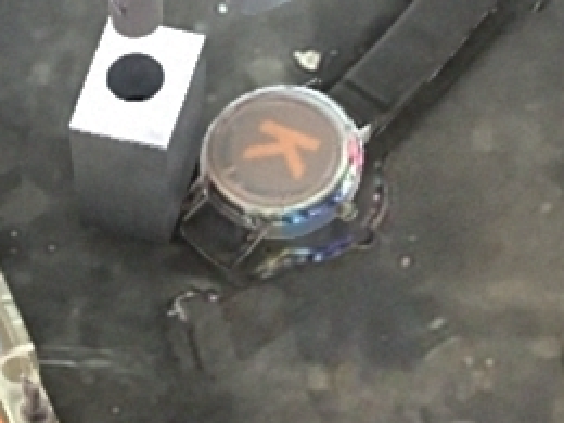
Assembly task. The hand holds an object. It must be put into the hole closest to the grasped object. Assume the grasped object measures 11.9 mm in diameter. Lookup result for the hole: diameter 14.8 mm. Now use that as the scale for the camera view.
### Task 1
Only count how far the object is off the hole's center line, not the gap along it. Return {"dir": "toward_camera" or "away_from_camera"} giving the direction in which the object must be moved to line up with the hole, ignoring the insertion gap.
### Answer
{"dir": "away_from_camera"}

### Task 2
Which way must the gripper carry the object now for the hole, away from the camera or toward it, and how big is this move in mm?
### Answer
Away from the camera, 3 mm.

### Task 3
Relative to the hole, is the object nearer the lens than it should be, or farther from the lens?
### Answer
Nearer

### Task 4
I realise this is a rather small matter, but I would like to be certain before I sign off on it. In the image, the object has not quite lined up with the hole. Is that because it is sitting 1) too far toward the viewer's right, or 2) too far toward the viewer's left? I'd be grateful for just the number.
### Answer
1

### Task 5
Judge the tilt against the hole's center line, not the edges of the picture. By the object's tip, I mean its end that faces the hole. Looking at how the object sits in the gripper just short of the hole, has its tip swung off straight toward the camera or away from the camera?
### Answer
Its tip has swung 9° toward the camera.
